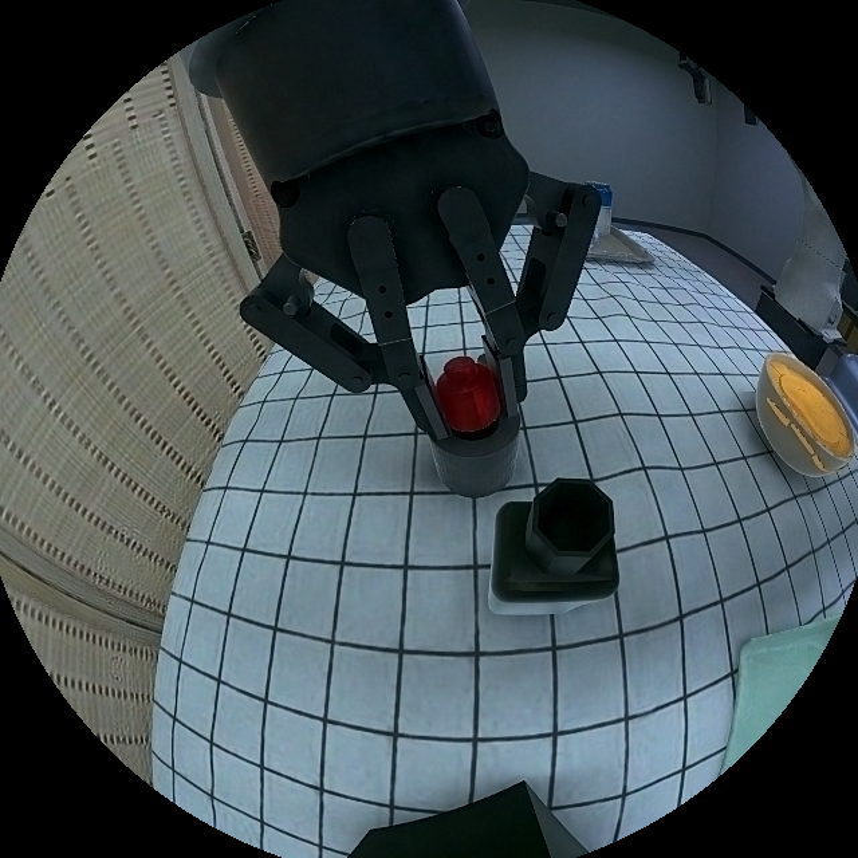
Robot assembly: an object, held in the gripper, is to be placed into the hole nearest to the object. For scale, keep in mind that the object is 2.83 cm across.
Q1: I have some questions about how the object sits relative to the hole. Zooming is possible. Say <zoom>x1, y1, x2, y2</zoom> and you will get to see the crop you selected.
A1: <zoom>400, 340, 540, 480</zoom>
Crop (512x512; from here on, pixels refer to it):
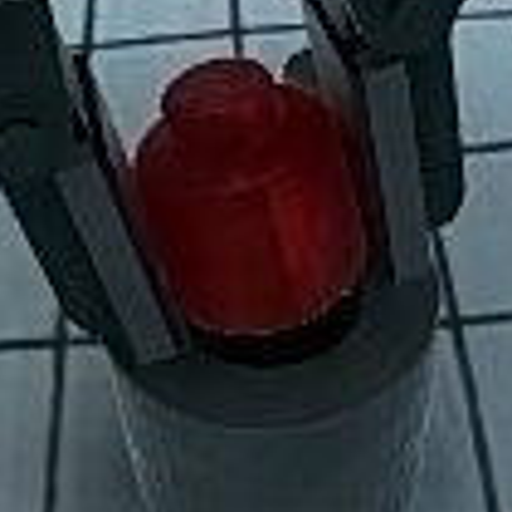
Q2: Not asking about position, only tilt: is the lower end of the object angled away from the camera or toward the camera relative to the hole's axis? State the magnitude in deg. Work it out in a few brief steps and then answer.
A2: Lower end at [268, 266]
30 mm back along its center line: [213, 85]
If it were straight, that would be at [255, 99]
The difference has a component of 21.6 px away from the camera
At about 5.03 px/mm, that's 21.6 / 5.03 = 4.3 mm
Its top leans asin(4.3 / 30) = 8° that way, so its lower end points toward the camera
Answer: toward, 8 degrees
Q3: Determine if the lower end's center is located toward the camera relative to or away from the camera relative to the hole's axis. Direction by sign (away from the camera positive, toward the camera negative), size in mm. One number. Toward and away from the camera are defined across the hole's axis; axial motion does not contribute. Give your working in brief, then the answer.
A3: Lower end at [268, 266], hole at [268, 288]
Gap along the axis ≈ 7.6 mm
Pushed straight in, it lands at [271, 301]
Its miss has a component of 13.9 px toward the camera
Scale that way ≈ 5.16 px/mm
Offset = 13.9 / 5.16 = 2.7 mm
Answer: -2.7
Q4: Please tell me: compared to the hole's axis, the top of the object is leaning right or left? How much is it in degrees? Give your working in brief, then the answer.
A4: Lower end at [268, 266]
30 mm back along its center line: [213, 85]
If it were straight, that would be at [255, 99]
The difference has a component of 41.3 px left
At about 8.04 px/mm, that's 41.3 / 8.04 = 5.1 mm
Its top leans asin(5.1 / 30) = 10° that way, so its lower end points right
Answer: left, 10 degrees
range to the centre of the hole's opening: 16.8 cm
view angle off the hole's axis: 42 degrees
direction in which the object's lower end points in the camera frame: [0.31, 0.72, 0.62]
